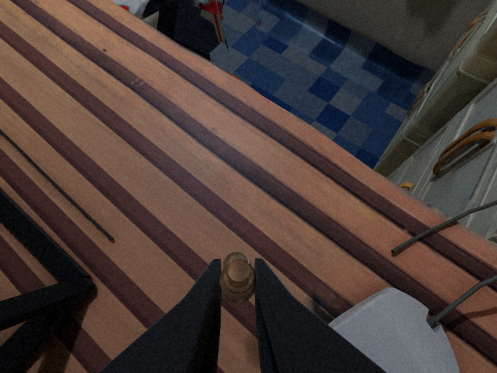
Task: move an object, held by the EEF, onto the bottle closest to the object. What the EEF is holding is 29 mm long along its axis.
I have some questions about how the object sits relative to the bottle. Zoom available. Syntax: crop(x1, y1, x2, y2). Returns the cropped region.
crop(160, 210, 300, 350)
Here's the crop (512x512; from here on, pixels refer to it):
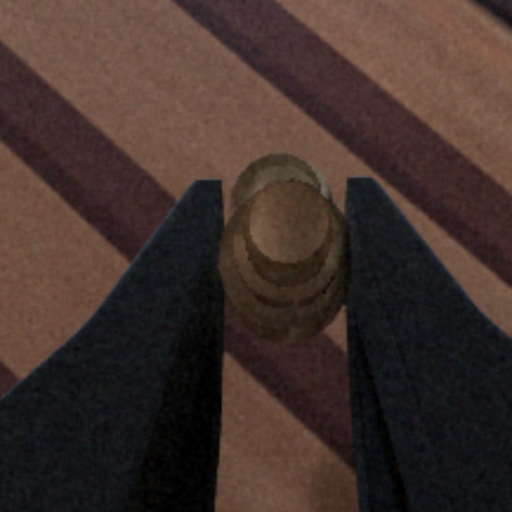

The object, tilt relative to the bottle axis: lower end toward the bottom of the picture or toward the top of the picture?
down

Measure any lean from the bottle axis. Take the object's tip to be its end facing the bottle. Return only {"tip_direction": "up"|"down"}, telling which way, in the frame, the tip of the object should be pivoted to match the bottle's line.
{"tip_direction": "up"}

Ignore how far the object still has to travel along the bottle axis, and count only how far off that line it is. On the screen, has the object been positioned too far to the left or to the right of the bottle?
It has been positioned too far to the right.

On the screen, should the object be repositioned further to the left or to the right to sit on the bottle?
It should be repositioned further to the left.

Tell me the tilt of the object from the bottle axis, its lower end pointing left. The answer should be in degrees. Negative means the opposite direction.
1

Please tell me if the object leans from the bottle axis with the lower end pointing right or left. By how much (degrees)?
1° left

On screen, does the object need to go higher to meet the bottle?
Yes

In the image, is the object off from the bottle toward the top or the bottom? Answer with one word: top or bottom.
bottom
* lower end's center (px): x=286, y=276
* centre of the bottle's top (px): x=279, y=195
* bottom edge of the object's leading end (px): x=285, y=344
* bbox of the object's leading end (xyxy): [224, 212, 348, 343]
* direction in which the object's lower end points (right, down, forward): [-0.03, 0.47, 0.88]
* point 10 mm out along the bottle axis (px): x=276, y=185

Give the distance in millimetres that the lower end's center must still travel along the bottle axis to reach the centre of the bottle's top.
Unclear from nearly end-on: probably 7 to 21 mm. A look from the side would settle it.
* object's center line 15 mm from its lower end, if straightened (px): x=283, y=268
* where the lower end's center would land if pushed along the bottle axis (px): x=288, y=279
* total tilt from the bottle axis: 6°
